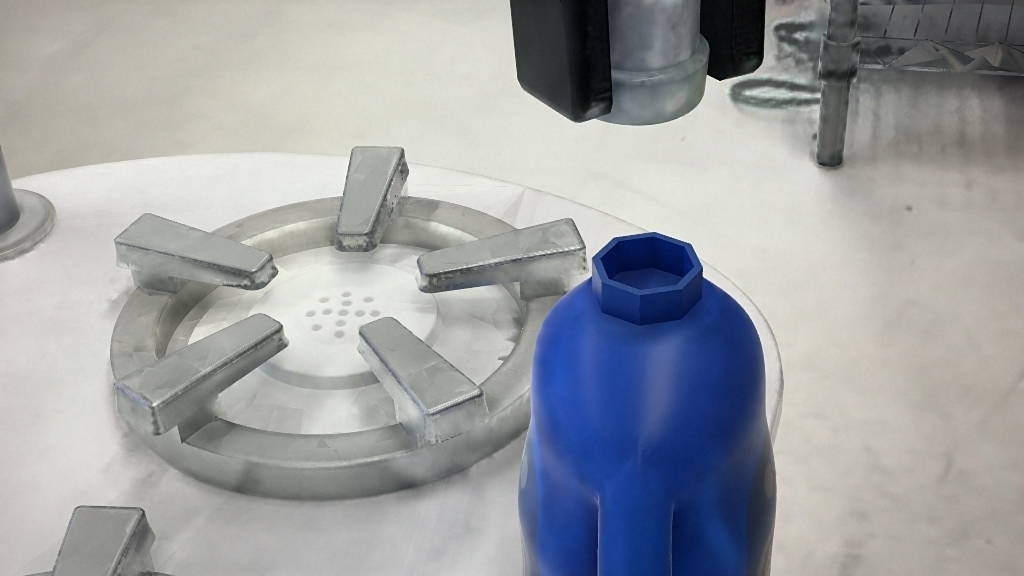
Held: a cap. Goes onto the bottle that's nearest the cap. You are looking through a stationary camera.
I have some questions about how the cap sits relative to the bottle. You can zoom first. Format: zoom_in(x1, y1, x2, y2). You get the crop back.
zoom_in(400, 0, 910, 510)
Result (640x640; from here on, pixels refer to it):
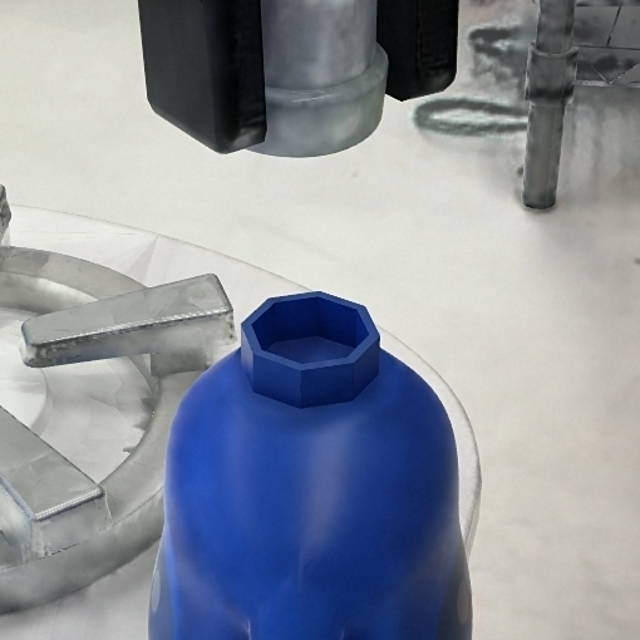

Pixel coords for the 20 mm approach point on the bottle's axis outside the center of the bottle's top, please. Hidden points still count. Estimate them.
x=310, y=206

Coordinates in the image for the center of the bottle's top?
x=309, y=328

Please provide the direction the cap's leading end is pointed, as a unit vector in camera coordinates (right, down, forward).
[-0.02, 0.76, 0.65]

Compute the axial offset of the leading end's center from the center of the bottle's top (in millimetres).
32.1

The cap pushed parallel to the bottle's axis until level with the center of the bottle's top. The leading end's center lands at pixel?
x=289, y=309

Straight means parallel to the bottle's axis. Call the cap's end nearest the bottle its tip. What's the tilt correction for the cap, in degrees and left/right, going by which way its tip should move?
4° right

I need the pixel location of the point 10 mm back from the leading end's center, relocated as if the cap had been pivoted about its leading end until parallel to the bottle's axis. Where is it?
x=289, y=40

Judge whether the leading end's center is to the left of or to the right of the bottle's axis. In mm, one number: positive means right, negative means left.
-3.0

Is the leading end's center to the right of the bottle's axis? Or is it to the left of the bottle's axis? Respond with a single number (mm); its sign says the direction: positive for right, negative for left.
-3.0

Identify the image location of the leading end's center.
x=289, y=108

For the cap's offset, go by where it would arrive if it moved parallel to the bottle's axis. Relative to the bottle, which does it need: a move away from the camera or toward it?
toward

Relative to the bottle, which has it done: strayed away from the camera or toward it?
away

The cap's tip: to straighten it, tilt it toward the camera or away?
Toward, by 5°.
